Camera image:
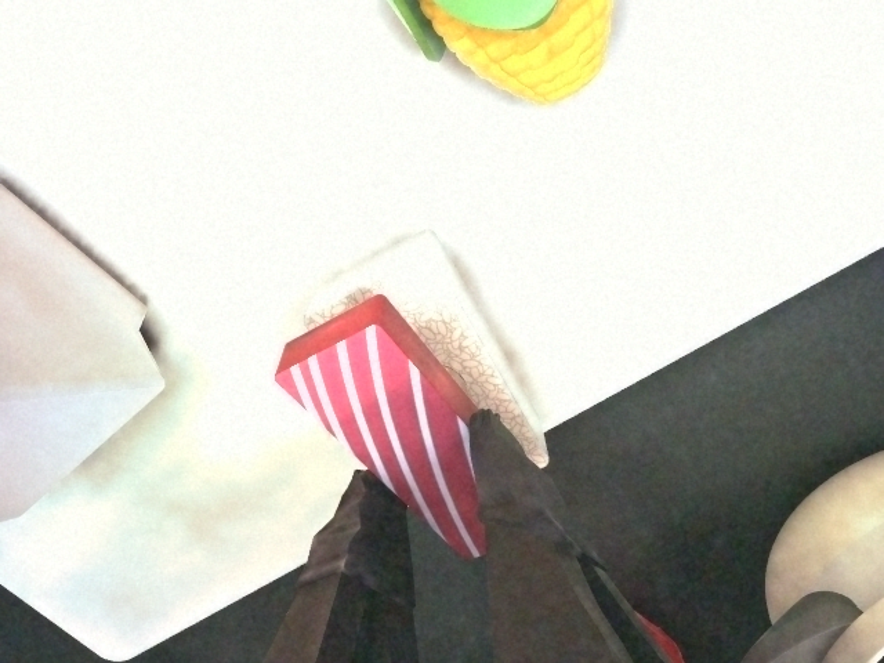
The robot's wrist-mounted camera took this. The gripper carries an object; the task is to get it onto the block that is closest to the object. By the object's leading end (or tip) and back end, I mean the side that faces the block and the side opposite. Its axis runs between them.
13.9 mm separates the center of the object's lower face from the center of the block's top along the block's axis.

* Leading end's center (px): [430, 427]
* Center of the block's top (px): [432, 396]
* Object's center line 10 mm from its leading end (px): [429, 459]
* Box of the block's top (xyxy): [296, 250, 554, 513]
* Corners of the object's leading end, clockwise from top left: [281, 344], [382, 290], [551, 494], [465, 526]
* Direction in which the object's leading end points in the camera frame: [0.01, -0.61, 0.79]
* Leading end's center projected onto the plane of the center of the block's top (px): [432, 396]
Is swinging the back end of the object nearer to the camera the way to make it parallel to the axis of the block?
Yes
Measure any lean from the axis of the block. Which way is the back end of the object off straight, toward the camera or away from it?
Away from the camera, by 12°.
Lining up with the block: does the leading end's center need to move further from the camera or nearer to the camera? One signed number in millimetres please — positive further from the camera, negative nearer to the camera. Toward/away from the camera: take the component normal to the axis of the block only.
-0.1
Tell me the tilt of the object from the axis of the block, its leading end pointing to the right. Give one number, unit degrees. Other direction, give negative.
-2
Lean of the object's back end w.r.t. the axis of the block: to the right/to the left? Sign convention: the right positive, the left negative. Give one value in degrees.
2
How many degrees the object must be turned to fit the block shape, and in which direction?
3° clockwise
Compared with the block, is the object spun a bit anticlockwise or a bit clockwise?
anticlockwise
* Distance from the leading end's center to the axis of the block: 0.1 mm
